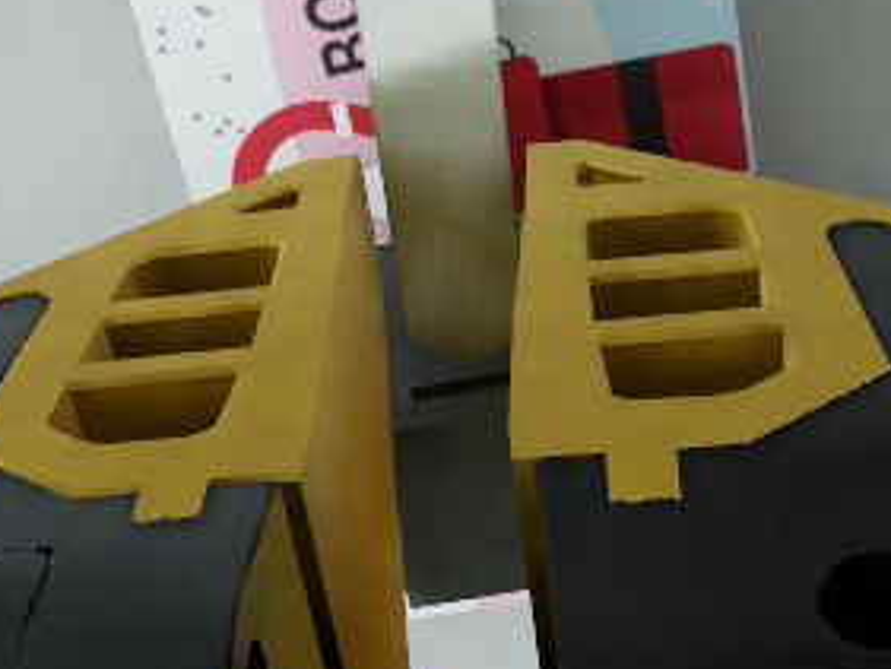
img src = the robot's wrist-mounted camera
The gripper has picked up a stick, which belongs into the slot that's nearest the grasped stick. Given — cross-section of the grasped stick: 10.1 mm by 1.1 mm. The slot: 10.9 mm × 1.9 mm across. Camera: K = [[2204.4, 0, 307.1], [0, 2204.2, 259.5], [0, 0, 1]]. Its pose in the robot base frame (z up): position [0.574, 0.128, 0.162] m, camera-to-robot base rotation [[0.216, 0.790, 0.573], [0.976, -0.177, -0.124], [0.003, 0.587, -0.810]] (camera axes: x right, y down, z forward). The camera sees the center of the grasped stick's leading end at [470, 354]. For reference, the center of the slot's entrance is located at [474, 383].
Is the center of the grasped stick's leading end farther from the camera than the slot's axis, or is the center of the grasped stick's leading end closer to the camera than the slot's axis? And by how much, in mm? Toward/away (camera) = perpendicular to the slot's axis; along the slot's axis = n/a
Farther, 2.3 mm

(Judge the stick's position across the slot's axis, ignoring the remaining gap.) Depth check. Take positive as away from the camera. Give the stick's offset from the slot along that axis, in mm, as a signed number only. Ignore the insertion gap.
+2.3

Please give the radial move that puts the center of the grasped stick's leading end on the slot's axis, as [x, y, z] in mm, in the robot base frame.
[0.0, 0.0, 2.3]

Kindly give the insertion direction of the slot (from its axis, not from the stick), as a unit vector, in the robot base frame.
[1.00, 0.00, 0.00]
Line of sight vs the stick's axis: 52.4°
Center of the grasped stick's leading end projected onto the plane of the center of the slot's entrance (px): [472, 366]

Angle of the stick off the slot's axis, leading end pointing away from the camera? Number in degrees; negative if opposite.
-0.7
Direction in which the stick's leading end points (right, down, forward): [0.14, 0.81, 0.57]

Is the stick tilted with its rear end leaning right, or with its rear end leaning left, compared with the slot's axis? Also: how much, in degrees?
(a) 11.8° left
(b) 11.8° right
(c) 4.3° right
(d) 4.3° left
c

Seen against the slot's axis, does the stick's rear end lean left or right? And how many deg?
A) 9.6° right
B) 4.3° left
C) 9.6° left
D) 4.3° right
D
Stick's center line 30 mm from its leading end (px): [429, 40]
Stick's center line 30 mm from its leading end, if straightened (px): [400, 48]
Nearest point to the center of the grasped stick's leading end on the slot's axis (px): [472, 372]
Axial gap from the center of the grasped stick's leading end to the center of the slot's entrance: 1.3 mm

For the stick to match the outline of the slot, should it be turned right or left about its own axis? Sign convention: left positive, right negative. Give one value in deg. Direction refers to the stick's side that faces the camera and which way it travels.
-0.1
